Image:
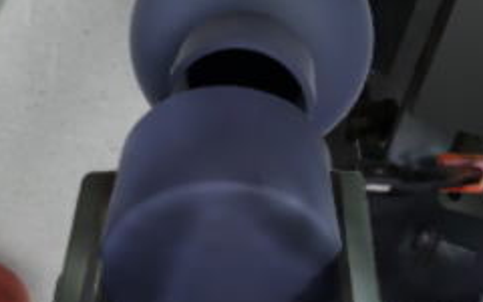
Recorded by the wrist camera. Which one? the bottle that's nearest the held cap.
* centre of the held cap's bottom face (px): (226, 168)
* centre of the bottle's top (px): (238, 112)
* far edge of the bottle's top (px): (225, 178)
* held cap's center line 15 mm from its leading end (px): (223, 223)
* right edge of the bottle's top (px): (314, 126)
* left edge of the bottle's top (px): (160, 98)
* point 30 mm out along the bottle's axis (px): (225, 180)
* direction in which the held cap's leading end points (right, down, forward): [-0.06, -0.52, 0.85]
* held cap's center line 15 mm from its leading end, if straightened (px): (218, 210)
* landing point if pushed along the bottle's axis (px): (237, 112)
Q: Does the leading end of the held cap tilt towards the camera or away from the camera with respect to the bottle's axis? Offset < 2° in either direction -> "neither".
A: towards
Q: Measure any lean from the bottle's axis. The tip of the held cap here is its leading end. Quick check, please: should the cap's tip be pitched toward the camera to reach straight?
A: No
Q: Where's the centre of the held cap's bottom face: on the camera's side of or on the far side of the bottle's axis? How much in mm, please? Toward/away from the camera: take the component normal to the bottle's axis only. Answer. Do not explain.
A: far side, 0.2 mm
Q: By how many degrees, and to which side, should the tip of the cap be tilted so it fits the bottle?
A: 6° to the right
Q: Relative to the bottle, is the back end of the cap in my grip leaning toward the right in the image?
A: Yes
